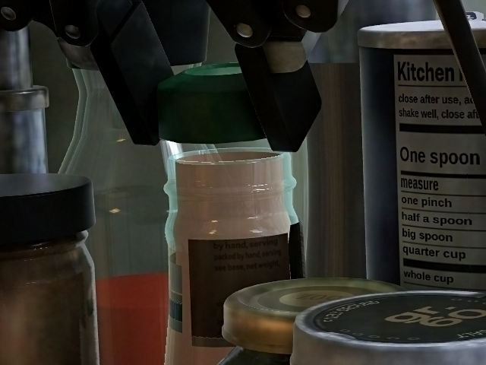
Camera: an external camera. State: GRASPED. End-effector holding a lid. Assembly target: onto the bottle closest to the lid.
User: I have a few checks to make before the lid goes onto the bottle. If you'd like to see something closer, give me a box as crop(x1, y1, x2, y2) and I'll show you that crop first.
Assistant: crop(130, 0, 380, 250)
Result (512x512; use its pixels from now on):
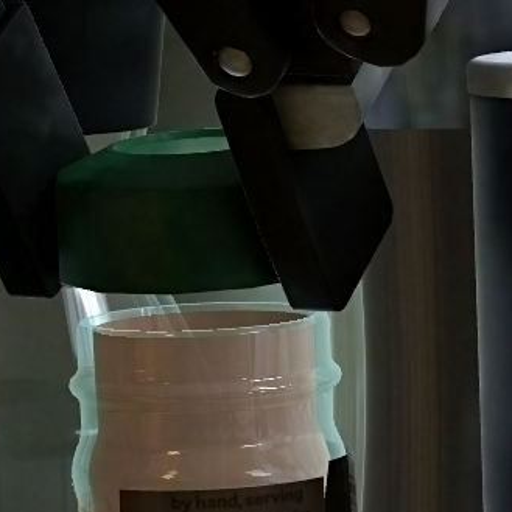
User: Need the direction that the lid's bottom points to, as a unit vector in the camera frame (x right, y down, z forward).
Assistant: [0.08, 0.98, 0.21]
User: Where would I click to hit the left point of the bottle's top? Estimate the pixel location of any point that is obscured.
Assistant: (75, 321)
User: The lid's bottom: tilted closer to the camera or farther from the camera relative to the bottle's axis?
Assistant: farther
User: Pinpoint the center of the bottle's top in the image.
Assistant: (202, 316)
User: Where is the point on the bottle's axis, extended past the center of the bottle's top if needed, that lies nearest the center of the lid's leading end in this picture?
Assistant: (200, 268)
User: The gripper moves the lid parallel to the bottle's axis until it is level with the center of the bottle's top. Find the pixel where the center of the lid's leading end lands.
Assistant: (207, 314)
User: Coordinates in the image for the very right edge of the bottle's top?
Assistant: (329, 310)
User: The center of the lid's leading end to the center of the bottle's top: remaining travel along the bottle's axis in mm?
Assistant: 6.7 mm
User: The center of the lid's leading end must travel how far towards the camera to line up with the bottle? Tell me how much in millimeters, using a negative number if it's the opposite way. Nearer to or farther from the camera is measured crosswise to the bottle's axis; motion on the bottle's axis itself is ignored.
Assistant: 1.8
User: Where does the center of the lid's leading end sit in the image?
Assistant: (205, 266)
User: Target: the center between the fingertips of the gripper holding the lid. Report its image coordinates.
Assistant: (204, 266)
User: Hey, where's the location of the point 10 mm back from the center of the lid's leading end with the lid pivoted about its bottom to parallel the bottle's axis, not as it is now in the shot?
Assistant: (202, 194)
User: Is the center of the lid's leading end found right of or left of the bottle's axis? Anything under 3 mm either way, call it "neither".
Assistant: neither
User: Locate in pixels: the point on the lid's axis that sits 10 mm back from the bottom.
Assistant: (200, 194)
